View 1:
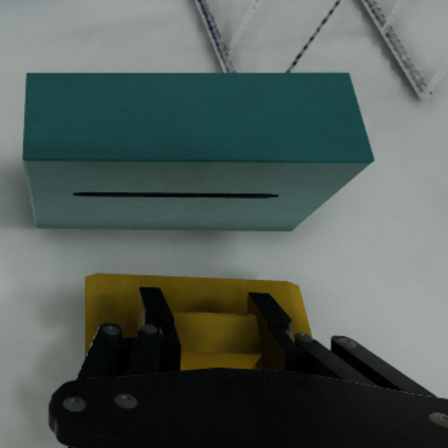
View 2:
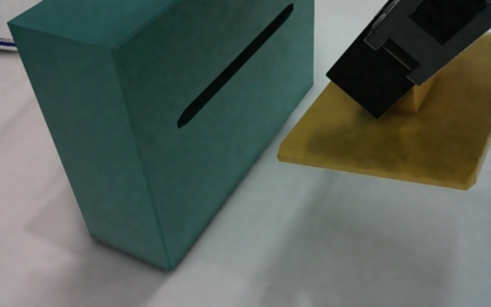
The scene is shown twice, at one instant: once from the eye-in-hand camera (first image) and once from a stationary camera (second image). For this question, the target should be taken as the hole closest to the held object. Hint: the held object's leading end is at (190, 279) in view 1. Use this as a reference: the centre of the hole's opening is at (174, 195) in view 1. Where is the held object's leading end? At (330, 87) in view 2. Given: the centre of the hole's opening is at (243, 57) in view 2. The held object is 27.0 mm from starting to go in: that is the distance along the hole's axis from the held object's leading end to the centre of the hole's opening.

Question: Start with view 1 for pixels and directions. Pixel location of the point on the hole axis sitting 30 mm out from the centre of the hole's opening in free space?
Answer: (183, 284)

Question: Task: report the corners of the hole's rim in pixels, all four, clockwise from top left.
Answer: (72, 191), (280, 193), (276, 198), (72, 196)

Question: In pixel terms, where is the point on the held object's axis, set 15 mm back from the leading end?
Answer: (196, 325)

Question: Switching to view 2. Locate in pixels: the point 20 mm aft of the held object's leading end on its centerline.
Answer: (396, 92)

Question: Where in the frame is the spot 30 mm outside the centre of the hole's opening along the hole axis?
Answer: (335, 79)

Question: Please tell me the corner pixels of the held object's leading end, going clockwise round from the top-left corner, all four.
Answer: (371, 28), (373, 39), (276, 164), (272, 151)

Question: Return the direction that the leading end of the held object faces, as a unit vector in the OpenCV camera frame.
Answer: [-0.83, -0.13, 0.54]

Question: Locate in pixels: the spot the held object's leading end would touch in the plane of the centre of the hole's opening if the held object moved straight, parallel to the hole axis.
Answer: (250, 68)

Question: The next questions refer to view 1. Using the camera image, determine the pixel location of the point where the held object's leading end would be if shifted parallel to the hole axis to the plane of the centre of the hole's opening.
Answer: (182, 200)

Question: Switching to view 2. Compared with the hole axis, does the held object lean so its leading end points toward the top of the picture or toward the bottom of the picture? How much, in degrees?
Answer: down, 9°

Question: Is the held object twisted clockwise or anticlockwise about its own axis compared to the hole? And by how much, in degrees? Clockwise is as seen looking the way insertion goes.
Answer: clockwise, 1°

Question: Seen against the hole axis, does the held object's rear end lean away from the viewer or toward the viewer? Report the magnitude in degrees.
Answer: toward, 8°

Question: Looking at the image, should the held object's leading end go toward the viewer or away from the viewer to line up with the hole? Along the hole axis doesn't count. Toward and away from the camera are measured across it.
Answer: toward
